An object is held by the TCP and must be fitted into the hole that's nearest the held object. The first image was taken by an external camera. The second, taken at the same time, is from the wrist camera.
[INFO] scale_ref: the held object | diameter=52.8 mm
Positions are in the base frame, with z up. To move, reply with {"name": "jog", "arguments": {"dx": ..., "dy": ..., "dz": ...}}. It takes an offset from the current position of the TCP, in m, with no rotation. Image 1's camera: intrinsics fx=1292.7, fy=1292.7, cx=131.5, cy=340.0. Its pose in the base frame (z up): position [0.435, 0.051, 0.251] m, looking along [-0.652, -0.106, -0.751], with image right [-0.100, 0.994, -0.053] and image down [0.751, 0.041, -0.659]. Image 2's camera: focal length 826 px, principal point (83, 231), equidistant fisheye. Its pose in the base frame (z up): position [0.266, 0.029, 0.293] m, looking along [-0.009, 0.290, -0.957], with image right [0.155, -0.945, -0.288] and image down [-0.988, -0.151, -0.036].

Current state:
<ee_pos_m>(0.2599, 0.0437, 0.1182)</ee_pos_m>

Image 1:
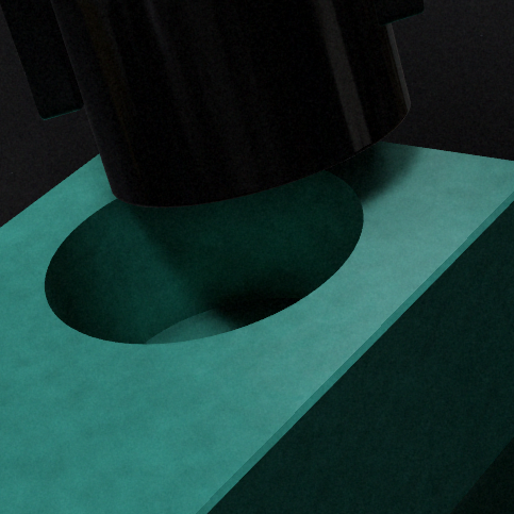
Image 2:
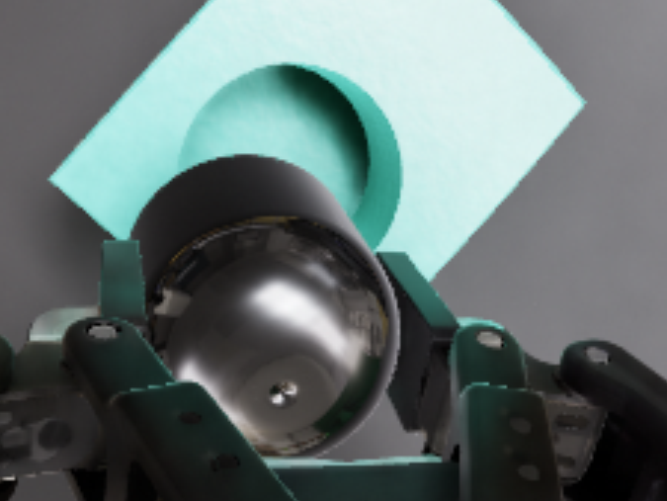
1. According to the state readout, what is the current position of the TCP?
(0.2599, 0.0437, 0.1182)
